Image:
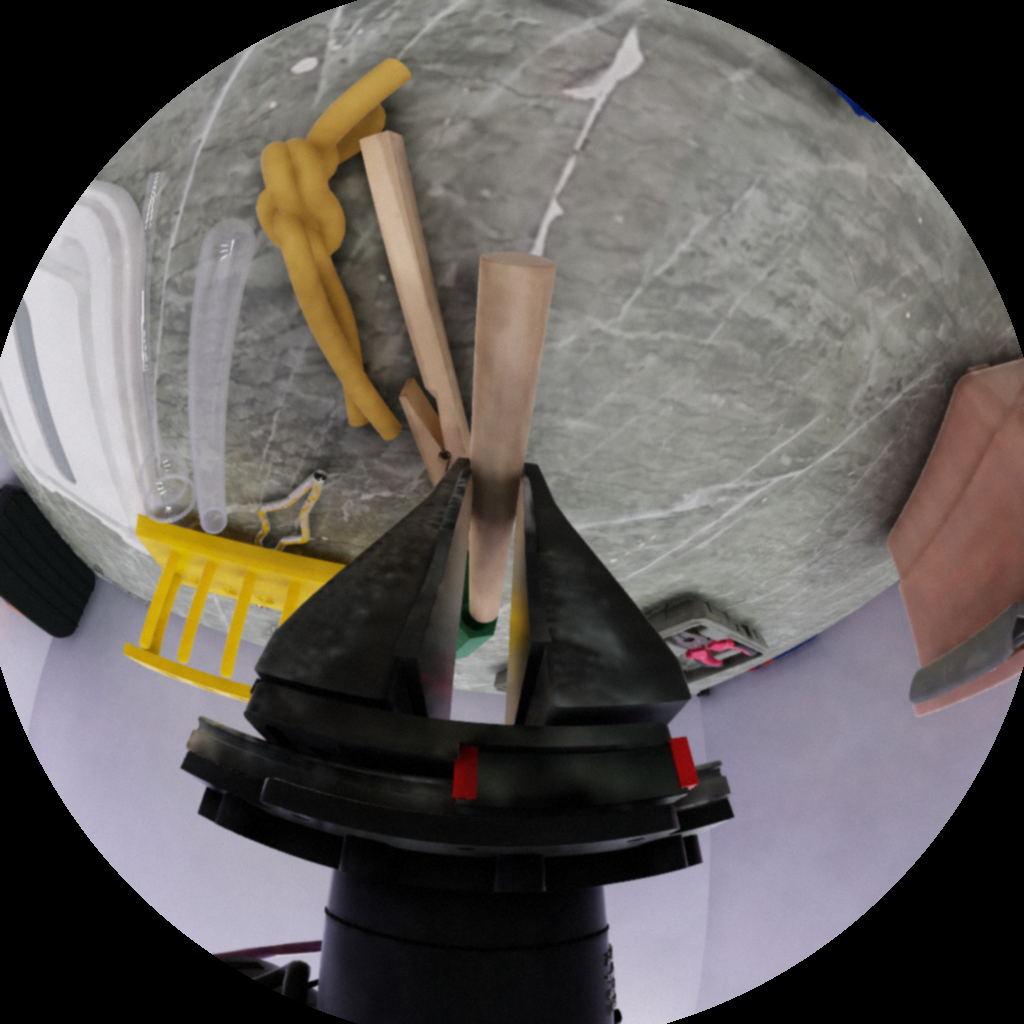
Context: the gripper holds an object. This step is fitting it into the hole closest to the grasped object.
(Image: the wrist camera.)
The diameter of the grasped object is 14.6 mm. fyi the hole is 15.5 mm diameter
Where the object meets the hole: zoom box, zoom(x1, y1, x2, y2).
zoom(430, 510, 580, 660)
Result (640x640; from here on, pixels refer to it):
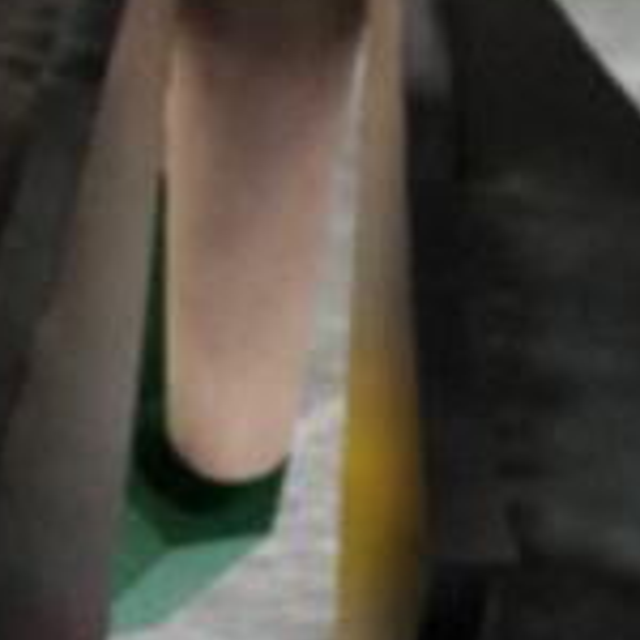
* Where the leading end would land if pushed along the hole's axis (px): [215, 440]
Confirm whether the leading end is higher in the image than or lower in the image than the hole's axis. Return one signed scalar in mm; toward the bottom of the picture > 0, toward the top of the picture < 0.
-2
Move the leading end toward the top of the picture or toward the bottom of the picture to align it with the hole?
Down
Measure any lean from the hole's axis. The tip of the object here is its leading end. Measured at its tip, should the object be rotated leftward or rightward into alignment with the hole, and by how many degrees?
Leftward, 18°
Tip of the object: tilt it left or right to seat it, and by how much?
Left by 18°
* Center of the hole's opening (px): [197, 452]
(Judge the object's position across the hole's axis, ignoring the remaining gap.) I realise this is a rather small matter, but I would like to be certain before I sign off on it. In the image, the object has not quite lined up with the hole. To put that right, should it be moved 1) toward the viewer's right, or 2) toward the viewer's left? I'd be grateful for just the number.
2
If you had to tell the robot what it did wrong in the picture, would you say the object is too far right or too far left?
I'd say it's too far right.
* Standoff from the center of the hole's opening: 5 mm
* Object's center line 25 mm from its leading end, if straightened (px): [318, 330]
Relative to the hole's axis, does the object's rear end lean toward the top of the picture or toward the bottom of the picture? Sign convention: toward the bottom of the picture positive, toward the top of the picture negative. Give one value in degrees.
0
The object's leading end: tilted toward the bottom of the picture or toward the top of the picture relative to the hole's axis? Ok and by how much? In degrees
0°
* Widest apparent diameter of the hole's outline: 134 px
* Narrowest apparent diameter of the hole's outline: 115 px
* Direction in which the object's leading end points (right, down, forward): [-0.10, 0.64, 0.77]
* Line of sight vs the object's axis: 24°
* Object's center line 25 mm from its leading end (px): [240, 319]
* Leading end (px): [232, 422]
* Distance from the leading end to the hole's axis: 3 mm
